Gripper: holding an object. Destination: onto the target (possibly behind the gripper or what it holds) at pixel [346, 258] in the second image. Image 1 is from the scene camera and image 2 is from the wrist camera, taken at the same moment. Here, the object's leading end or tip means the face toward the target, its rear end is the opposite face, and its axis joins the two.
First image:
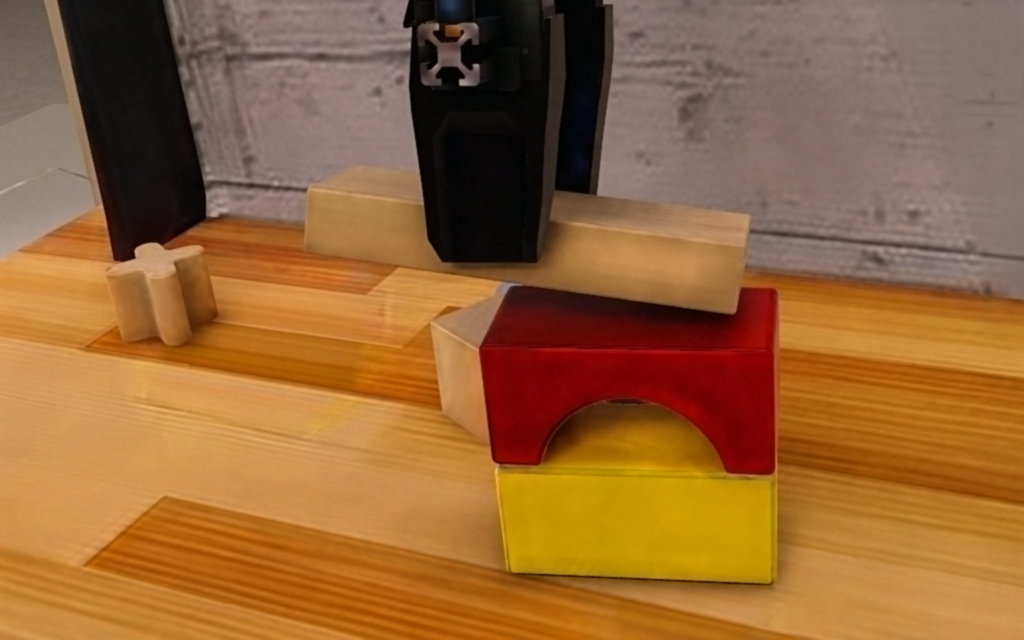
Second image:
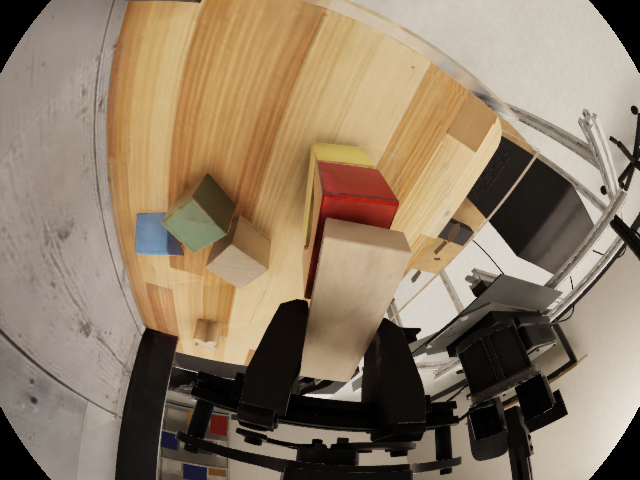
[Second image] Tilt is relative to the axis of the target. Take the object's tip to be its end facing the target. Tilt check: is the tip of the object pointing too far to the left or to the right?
right
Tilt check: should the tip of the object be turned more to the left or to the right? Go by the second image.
left
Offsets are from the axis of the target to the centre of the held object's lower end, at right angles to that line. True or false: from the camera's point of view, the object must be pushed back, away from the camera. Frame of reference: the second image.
False
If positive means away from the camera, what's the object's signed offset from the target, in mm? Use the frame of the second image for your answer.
+20.6 mm
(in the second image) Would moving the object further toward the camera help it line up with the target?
Yes
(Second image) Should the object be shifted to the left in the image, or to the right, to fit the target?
It should be shifted to the right.
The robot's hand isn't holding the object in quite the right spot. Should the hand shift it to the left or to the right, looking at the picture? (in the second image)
It should shift it to the right.
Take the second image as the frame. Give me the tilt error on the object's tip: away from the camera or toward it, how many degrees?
Away from the camera, 11°
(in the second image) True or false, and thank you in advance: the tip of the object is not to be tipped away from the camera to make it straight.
True
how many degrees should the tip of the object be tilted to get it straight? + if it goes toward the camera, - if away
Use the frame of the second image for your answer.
+11°
